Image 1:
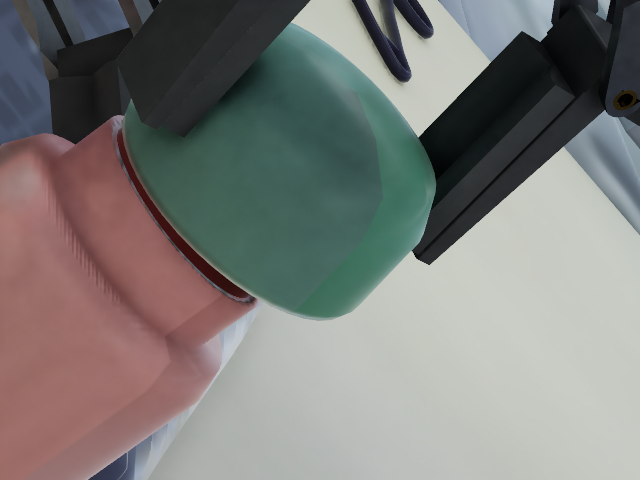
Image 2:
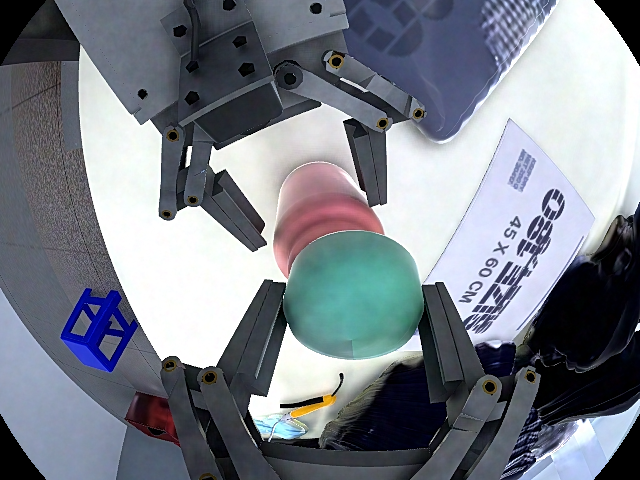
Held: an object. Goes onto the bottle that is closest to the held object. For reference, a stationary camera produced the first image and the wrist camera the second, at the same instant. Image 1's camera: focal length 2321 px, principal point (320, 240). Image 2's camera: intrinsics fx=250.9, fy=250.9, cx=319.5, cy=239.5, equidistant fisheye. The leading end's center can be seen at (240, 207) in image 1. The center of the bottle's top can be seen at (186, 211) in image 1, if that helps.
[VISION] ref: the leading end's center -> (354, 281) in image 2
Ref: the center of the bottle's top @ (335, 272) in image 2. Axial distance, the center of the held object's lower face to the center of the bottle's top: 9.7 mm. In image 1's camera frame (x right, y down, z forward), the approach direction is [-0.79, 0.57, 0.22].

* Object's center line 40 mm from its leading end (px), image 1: (353, 94)
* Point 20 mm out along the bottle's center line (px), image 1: (253, 162)
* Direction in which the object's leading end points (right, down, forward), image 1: [-0.66, 0.64, 0.39]
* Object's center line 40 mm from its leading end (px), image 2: (351, 338)
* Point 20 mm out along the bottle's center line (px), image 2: (341, 295)
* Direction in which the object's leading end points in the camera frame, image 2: [0.13, -0.55, 0.83]
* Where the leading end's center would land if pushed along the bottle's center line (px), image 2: (350, 270)
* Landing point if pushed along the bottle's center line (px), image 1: (208, 230)

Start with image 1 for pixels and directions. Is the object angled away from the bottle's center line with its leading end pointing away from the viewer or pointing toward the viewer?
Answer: Away

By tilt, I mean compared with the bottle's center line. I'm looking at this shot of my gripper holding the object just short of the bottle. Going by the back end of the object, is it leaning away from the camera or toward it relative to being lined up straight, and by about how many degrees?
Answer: Toward the camera, 10°

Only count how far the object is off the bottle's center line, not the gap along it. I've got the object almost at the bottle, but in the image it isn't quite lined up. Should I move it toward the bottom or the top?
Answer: top

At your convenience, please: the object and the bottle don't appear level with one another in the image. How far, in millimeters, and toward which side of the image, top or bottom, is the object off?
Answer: Toward the bottom, 6.8 mm

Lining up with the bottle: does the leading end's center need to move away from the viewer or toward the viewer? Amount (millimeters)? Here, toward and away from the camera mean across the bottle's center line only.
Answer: Toward, 6.3 mm

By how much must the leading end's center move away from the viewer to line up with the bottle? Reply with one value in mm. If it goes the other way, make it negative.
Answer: -6.3

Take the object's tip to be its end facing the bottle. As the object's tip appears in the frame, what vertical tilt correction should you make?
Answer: Tip tilted up

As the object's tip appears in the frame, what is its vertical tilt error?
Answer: Tip tilted down

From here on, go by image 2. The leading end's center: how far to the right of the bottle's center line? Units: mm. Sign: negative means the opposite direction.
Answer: 9.1

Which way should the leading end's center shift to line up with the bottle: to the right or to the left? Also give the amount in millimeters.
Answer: Left, 9.1 mm
